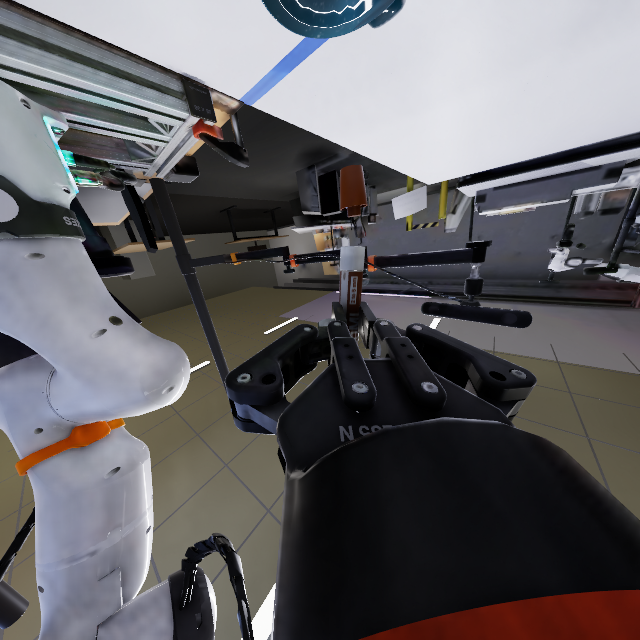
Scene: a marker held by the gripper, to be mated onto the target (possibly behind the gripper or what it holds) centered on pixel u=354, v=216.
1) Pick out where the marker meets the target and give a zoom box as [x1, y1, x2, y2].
[300, 200, 400, 300]
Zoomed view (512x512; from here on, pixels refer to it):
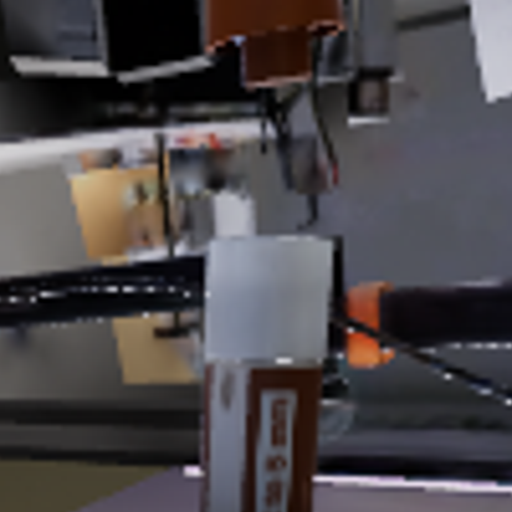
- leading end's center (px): (270, 239)
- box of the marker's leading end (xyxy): [208, 236, 333, 241]
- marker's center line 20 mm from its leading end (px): (262, 381)
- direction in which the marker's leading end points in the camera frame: [0.01, -0.95, -0.30]
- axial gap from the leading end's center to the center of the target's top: 20.1 mm
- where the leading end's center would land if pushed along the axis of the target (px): (259, 85)
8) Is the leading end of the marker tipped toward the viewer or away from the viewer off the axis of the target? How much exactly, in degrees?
4° away
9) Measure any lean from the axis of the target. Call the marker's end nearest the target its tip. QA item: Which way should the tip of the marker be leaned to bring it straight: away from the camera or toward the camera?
The tip should be leaned 4° toward the camera.
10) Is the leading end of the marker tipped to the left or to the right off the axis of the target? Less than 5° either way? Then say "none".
right
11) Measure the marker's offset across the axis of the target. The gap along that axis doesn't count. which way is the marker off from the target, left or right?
left
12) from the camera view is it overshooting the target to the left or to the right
to the left
